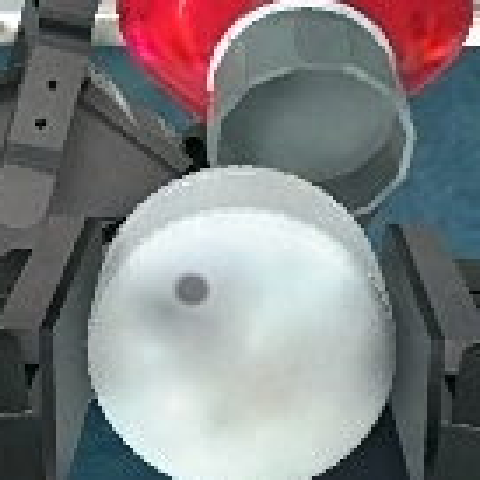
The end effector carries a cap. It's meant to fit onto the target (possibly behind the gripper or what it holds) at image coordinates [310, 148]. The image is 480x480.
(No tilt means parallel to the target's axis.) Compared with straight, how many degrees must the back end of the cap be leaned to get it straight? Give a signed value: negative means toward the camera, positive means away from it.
+20°
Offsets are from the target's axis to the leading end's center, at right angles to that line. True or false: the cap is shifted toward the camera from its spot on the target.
False
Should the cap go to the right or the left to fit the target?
It should go to the right.
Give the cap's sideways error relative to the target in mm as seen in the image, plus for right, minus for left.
-13 mm
